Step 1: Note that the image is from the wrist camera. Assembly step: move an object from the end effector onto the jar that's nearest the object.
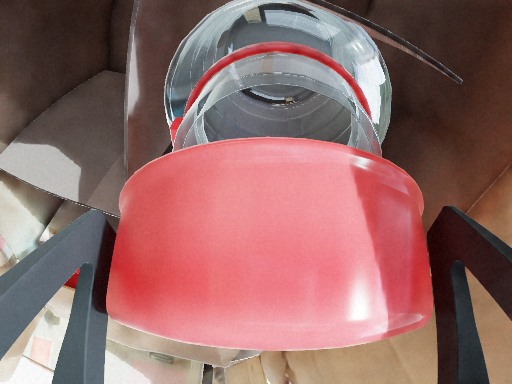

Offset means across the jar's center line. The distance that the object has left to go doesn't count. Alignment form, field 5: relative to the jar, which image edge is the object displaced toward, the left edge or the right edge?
Left edge

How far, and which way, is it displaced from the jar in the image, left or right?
1.4 mm left

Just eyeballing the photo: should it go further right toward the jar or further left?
It should go further right.

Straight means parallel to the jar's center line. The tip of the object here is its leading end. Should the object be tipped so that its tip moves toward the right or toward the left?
Its tip should move toward the right.

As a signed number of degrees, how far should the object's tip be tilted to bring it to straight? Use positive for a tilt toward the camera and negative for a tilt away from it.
-20°

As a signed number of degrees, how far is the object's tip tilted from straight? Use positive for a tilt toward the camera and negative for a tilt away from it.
+20°
